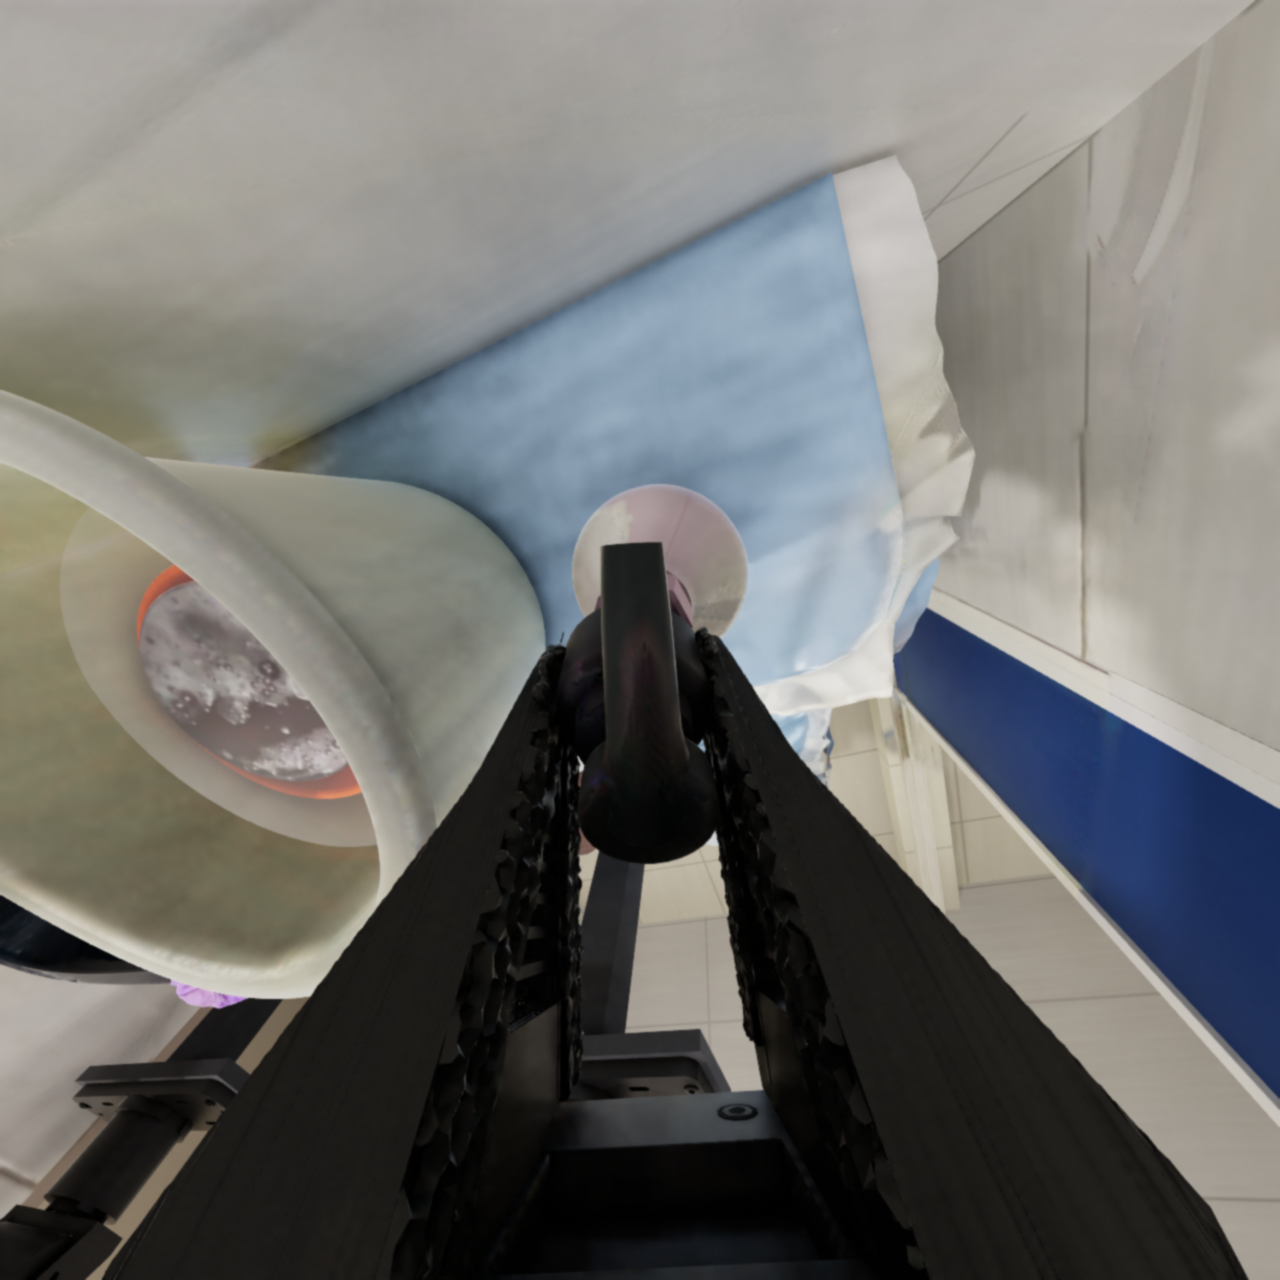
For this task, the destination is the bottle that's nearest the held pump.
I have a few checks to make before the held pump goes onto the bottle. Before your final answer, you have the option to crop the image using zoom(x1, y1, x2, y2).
zoom(350, 530, 810, 990)
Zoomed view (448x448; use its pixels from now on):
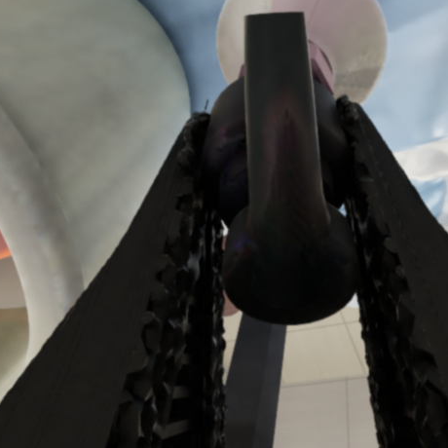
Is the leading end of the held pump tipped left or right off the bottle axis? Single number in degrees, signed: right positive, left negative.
-9
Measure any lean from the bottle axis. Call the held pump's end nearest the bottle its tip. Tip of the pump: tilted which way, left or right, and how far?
9° to the left
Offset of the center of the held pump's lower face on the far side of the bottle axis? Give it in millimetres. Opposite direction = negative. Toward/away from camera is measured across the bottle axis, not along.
3.6
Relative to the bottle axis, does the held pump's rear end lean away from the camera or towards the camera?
away
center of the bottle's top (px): [282, 97]
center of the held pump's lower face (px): [276, 130]
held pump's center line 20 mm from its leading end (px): [277, 190]
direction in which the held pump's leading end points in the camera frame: [-0.02, -0.50, 0.86]
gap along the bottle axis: 11.1 mm
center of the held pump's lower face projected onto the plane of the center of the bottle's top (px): [281, 111]
